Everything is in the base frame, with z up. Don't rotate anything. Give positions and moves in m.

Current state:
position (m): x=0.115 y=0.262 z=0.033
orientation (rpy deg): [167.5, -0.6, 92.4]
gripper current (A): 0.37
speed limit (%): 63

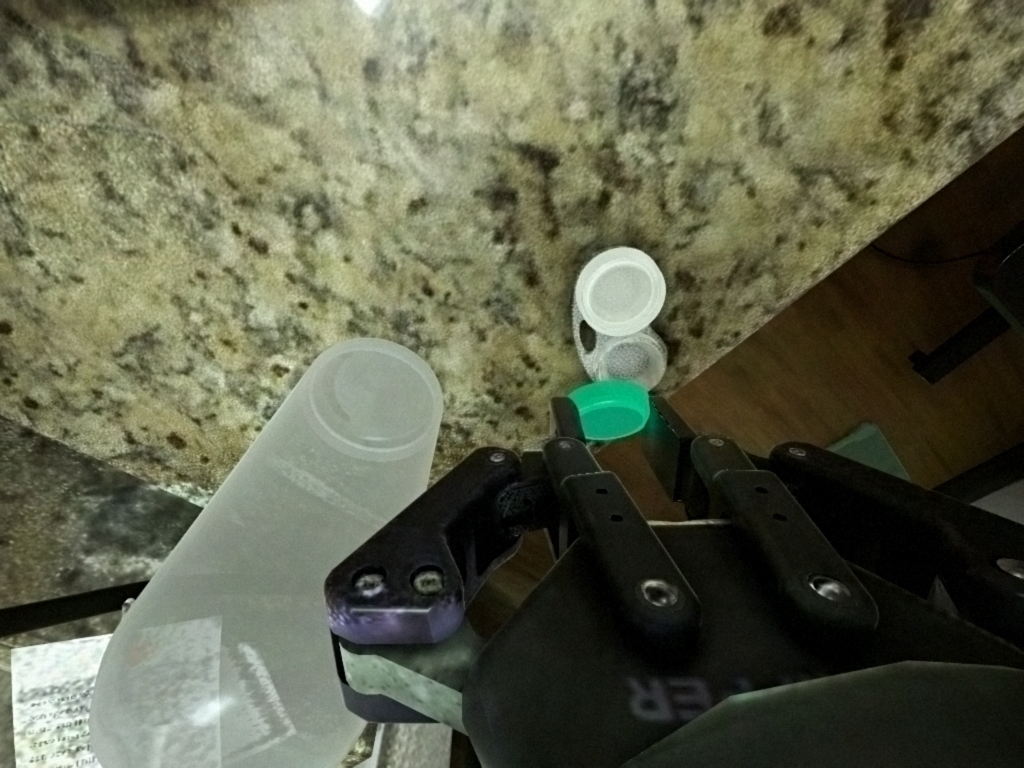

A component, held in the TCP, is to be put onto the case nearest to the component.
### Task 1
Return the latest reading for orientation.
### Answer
[167.5, -0.6, 92.4]

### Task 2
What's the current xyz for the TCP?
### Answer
x=0.115 y=0.262 z=0.033

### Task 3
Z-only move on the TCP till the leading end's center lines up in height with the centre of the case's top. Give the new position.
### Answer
x=0.115 y=0.262 z=0.017
